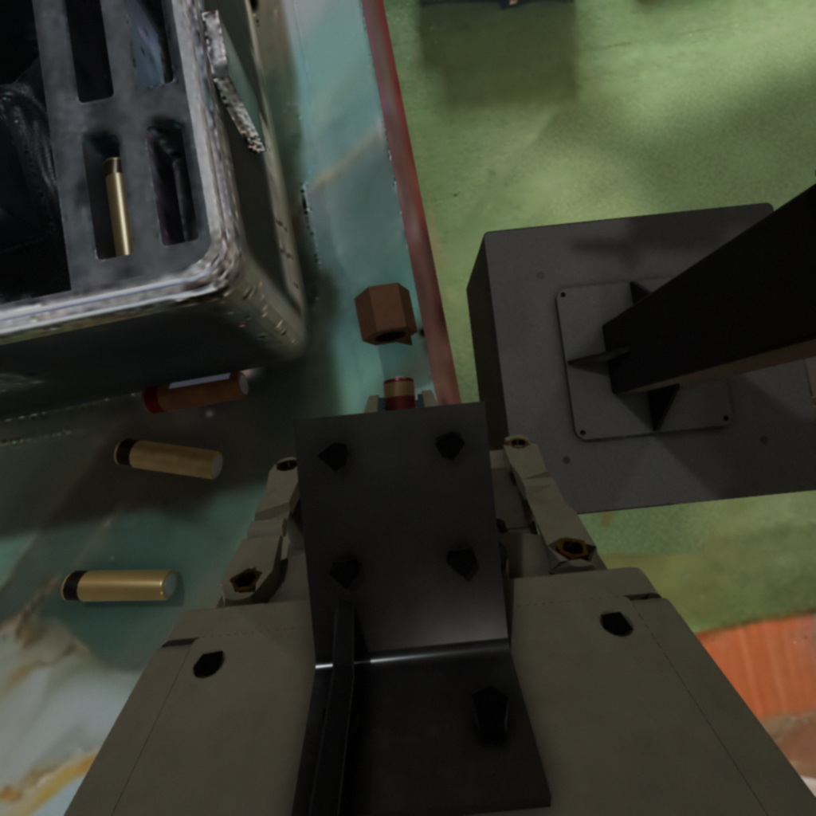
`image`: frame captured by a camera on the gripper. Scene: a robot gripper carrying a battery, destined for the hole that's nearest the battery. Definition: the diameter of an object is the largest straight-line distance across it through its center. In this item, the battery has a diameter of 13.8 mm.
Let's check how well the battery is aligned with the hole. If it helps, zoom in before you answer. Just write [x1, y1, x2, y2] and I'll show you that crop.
[310, 290, 450, 430]
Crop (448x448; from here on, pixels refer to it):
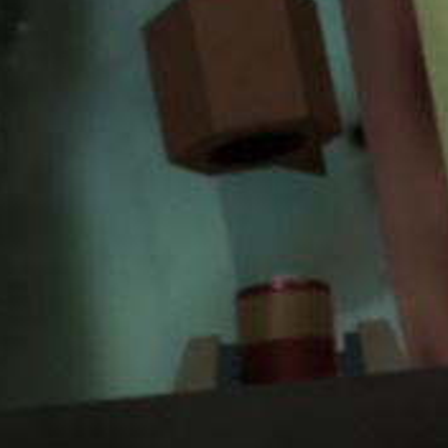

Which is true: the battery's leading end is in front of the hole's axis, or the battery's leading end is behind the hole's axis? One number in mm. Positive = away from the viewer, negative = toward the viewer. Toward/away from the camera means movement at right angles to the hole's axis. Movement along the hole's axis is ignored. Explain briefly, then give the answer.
Leading end at (281, 277), hole at (256, 149)
Gap along the axis ≈ 20.0 mm
Pushed straight in, it lands at (254, 143)
Its miss has a component of 6.2 px toward the viewer
Scale that way ≈ 1.92 px/mm
Offset = 6.2 / 1.92 = 3.2 mm
Answer: -3.2

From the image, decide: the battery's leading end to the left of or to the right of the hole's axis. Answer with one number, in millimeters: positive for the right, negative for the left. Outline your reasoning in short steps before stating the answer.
Leading end at (281, 277), hole at (256, 149)
Gap along the axis ≈ 20.0 mm
Pushed straight in, it lands at (254, 143)
Its miss has a component of 0.8 px to the left
Scale that way ≈ 6.89 px/mm
Offset = 0.8 / 6.89 = 0.1 mm
Answer: -0.1

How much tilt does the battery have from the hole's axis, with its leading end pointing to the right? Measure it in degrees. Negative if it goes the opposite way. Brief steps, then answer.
Leading end at (281, 277)
10 mm back along its center line: (287, 347)
If it were straight, that would be at (294, 345)
The difference has a component of 7.2 px to the left
At about 7.06 px/mm, that's 7.2 / 7.06 = 1.0 mm
Its rear end leans asin(1.0 / 10) = 6° that way, so its leading end points to the right
Answer: +6
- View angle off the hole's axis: 74 deg
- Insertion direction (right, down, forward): [-0.20, -0.98, 0.10]
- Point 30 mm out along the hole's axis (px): (296, 348)
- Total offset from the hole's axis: 3.2 mm
